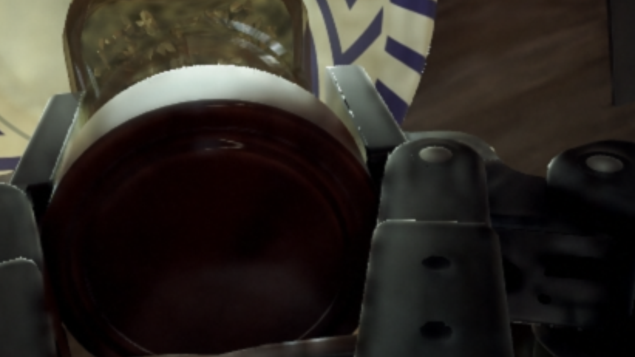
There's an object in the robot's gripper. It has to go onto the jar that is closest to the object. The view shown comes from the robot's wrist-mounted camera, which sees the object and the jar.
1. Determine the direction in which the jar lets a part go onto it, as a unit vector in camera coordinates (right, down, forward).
[-0.12, -0.48, 0.87]

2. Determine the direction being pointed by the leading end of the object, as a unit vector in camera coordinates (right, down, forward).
[-0.06, -0.47, 0.88]

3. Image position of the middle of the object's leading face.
[215, 214]

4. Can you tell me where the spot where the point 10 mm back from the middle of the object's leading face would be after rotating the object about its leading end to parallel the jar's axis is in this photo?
[221, 255]

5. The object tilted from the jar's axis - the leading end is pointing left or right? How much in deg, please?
Right, 3 degrees

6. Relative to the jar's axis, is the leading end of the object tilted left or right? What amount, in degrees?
Right, 3 degrees

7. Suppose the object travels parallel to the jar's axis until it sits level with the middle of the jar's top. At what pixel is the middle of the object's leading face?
[207, 166]

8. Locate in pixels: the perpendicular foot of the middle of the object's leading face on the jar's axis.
[212, 217]

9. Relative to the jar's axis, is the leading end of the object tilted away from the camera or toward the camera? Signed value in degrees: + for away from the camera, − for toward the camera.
1

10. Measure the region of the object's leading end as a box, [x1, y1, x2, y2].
[56, 63, 368, 337]

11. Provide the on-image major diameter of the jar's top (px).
241 px

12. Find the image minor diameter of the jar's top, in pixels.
213 px

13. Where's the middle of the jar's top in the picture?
[205, 169]

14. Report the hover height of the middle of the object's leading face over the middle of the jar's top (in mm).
14.2 mm

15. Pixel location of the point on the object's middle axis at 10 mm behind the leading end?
[216, 254]

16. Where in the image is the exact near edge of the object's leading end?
[191, 64]

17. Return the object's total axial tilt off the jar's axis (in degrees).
3 degrees
